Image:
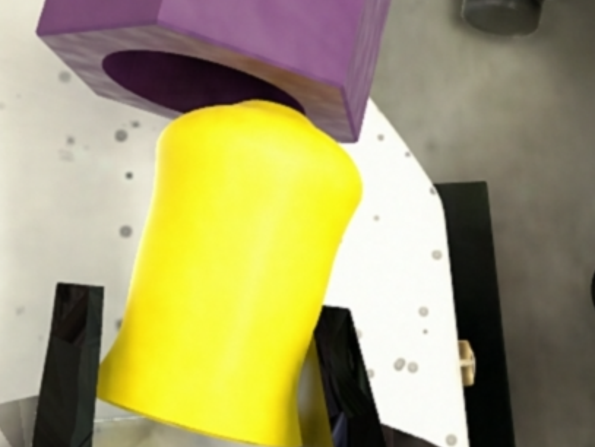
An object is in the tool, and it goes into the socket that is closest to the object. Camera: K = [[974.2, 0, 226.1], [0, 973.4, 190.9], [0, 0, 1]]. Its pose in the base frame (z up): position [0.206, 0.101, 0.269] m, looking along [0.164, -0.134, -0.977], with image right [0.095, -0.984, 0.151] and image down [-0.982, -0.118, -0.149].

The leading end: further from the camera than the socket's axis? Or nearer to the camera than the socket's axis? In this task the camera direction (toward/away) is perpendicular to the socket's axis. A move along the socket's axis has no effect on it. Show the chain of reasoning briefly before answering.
Leading end at (276, 107), socket at (203, 92)
Gap along the axis ≈ 2.0 mm
Pushed straight in, it lands at (279, 95)
Its miss has a component of 16.3 px nearer to the camera
Scale that way ≈ 1.74 px/mm
Offset = 16.3 / 1.74 = 9.4 mm
Answer: Nearer
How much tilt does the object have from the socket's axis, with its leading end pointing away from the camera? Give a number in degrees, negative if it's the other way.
-4
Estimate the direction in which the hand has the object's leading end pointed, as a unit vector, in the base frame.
[0.98, -0.16, 0.07]
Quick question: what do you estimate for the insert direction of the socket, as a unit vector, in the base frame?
[0.99, -0.15, 0.00]
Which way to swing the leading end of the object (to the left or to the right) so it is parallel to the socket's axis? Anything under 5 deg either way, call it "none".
none
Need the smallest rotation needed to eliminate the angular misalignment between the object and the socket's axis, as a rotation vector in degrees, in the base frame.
[1, 4, 1]
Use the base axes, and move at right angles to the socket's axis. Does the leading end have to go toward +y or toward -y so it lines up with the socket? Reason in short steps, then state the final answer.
Move to the right ≈ -12.0 mm, along [-0.15, -0.98, 0.10]
Move further from the camera ≈ 9.4 mm, along [-0.01, -0.10, -1.00]
y: -12.0 × -0.98 + 9.4 × -0.1 = 10.8 mm
Answer: +y
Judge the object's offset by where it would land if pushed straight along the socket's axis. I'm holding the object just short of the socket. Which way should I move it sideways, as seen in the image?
Left.
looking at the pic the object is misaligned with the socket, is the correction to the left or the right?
to the left
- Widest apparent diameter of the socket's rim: 211 px
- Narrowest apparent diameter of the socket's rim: 58 px
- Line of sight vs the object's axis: 78 deg
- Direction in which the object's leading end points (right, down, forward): [0.26, -0.96, 0.12]
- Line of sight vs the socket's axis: 74 deg
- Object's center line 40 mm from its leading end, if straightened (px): (213, 357)
